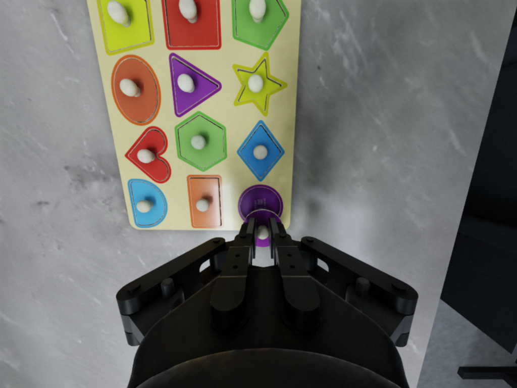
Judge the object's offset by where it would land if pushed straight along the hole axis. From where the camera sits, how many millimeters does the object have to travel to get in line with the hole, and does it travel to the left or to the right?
2.3 mm, to the left
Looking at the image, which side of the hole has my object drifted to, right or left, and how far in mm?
Right, 2.3 mm
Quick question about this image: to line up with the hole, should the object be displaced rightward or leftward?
It should be displaced leftward.
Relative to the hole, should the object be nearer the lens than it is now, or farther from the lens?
Nearer
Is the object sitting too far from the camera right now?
Yes
